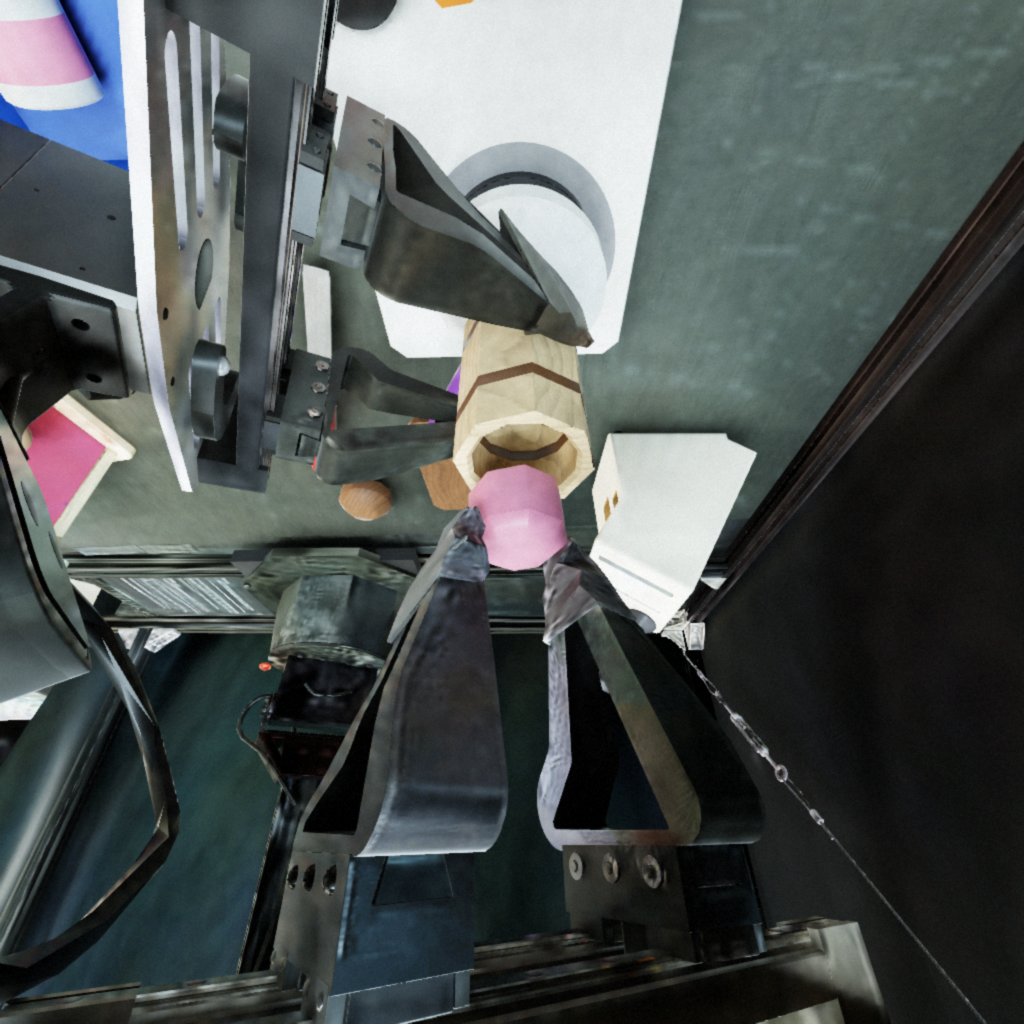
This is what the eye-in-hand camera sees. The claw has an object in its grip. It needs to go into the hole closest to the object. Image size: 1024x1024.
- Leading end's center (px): x=514, y=486
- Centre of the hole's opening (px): x=525, y=465
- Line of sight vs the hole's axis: 49°
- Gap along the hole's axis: 6 mm
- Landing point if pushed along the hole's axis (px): x=514, y=472
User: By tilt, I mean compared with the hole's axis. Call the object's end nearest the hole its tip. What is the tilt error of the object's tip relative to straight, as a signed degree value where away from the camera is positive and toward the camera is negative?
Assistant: +3°
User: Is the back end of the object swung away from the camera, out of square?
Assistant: No
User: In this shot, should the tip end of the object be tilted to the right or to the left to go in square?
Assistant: It should be tilted to the right.
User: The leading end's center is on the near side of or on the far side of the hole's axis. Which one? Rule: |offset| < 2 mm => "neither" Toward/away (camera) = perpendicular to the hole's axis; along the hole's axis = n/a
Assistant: Far side
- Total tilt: 4°
